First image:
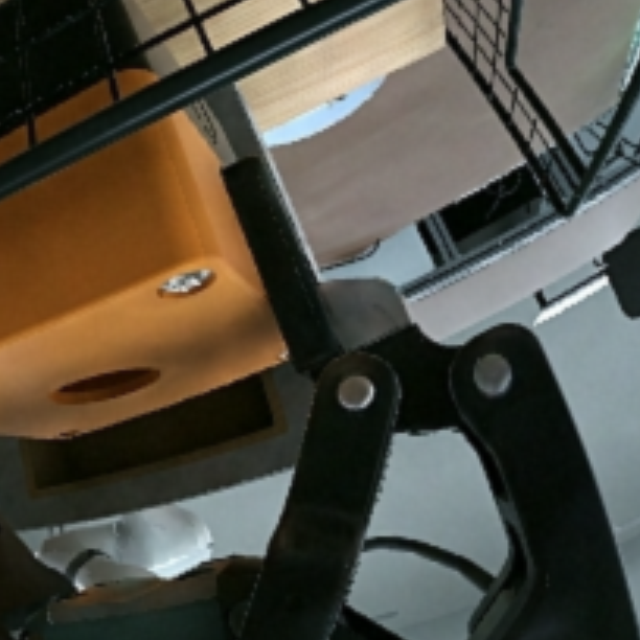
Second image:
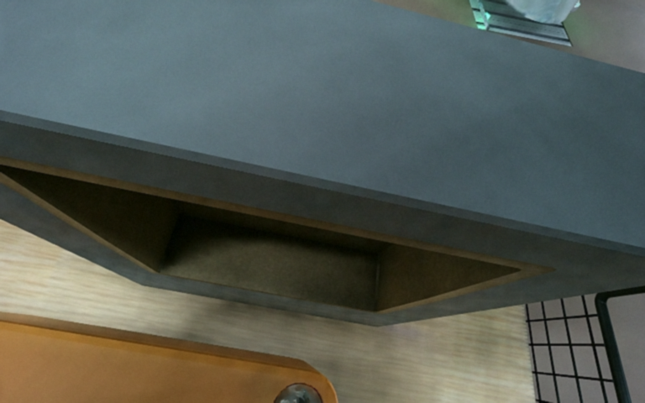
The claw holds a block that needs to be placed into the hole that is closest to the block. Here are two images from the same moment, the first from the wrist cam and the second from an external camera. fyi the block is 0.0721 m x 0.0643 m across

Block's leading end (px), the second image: (169, 337)
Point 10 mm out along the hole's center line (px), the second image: (261, 315)
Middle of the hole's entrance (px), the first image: (119, 352)
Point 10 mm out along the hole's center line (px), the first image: (103, 347)
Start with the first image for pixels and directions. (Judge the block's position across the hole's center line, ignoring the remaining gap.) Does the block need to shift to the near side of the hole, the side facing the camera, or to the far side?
far
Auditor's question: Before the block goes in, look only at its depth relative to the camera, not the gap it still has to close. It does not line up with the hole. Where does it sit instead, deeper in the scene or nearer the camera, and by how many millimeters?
Nearer the camera, 9.4 mm
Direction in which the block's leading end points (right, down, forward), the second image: [0.15, -0.89, 0.44]
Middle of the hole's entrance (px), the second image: (271, 271)
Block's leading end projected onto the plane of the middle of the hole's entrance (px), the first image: (172, 301)
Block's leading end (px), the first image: (147, 287)
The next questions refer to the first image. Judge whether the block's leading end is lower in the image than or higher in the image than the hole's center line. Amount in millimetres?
Higher, 20.1 mm
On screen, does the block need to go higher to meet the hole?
No
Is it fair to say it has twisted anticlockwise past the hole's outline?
Yes
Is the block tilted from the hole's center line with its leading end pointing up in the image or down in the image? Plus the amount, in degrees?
Down, 0.1°
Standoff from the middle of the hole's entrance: 17.7 mm
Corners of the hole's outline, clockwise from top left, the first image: (3, 291), (204, 203), (276, 425), (35, 489)
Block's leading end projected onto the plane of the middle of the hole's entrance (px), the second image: (194, 264)
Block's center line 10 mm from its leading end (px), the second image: (153, 386)
